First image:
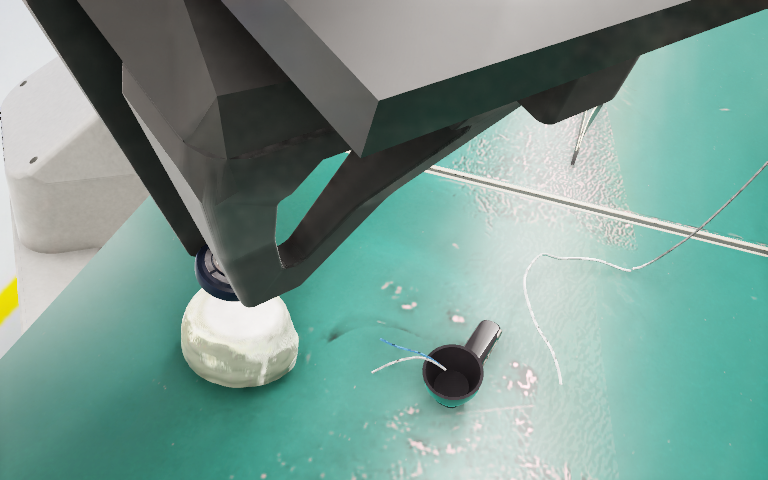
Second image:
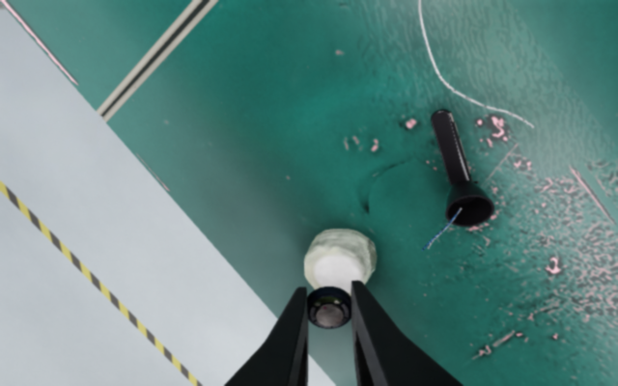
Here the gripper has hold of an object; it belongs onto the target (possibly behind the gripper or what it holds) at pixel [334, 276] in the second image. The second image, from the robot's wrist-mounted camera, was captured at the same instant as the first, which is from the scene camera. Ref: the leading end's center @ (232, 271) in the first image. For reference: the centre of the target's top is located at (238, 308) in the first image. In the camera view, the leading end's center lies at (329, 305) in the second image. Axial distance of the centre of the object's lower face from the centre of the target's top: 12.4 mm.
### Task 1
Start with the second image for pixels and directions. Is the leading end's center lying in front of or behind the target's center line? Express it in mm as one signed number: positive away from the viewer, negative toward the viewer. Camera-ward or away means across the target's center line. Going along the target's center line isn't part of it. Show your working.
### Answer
The second image: leading end at (329, 305), target at (334, 276)
The first image: leading end at (232, 271), target at (238, 308)
Let g be the gap along the axis, d the offset away from the second image's camera, and s the offset to the right in the second image
s ≈ 0.8 mm
In the second image it looks 9.3 mm out along the axis: 0.65 g + 0.76 d = 9.3
In the first image it looks 8.0 mm out along the axis: 0.72 g - 0.23 d - 0.66 s = 8.0
Solving: g = 12.4 mm, d = 1.7 mm
=> 1.7
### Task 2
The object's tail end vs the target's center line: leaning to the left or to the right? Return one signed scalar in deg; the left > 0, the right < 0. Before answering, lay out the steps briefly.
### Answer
Leading end at (329, 305)
10 mm back along its center line: (330, 328)
If it were straight, that would be at (322, 328)
The difference has a component of 7.6 px to the right
At about 3.32 px/mm, that's 7.6 / 3.32 = 2.3 mm
Its tail end leans asin(2.3 / 10) = 13° that way, so its leading end points to the left
=> -13
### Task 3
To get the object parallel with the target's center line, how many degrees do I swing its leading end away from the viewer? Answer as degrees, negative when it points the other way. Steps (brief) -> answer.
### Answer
Leading end at (329, 305)
10 mm back along its center line: (330, 328)
If it were straight, that would be at (322, 328)
The difference has a component of 1.2 px toward the viewer
At about 2.31 px/mm, that's 1.2 / 2.31 = 0.5 mm
Its tail end leans asin(0.5 / 10) = 3° that way, so its leading end points away from the viewer
=> -3
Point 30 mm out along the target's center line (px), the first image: (239, 202)
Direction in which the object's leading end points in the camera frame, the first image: [-0.27, 0.63, 0.73]
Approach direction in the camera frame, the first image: [-0.13, 0.78, 0.62]
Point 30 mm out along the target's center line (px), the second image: (315, 343)
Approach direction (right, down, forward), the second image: [0.25, -0.43, 0.87]
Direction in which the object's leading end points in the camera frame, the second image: [0.02, -0.44, 0.90]
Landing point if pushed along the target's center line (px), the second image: (335, 280)
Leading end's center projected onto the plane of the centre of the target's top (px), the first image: (232, 312)
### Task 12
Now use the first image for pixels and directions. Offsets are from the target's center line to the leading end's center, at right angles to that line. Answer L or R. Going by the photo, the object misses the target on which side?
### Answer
L
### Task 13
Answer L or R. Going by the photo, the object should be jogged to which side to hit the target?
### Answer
R
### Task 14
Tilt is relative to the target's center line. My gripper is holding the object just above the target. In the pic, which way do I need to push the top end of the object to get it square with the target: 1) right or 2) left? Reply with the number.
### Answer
2
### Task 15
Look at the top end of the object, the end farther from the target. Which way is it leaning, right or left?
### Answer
Right
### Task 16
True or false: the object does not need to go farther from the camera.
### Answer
False
